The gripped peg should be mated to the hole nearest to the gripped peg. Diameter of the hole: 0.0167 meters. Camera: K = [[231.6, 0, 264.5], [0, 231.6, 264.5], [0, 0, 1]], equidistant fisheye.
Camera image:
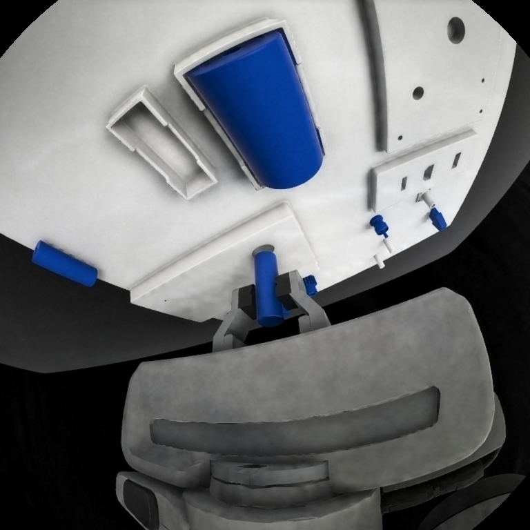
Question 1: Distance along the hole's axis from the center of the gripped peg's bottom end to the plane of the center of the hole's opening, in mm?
6 mm
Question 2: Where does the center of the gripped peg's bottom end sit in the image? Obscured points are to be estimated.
(265, 258)
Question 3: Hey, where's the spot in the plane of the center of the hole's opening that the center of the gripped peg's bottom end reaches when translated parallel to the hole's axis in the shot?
(262, 251)
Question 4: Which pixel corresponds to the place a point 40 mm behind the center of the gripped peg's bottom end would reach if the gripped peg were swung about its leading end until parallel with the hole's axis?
(283, 310)
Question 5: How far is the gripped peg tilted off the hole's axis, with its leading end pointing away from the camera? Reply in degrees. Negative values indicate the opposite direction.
12
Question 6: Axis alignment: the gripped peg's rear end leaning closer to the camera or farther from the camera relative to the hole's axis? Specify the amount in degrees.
Closer, 12°
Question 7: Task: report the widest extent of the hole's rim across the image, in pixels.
23 px
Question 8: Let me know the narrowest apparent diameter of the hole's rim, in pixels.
12 px
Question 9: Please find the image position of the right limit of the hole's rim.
(274, 247)
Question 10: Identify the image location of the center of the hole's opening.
(263, 251)
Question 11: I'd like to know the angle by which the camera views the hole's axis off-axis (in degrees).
59°
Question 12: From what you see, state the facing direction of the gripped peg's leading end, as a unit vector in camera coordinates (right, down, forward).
[-0.07, -0.78, 0.63]
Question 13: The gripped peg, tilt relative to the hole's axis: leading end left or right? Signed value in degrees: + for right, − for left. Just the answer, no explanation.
11
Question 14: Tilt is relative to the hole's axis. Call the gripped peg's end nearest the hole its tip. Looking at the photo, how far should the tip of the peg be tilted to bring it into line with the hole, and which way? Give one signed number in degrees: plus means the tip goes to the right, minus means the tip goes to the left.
-11°
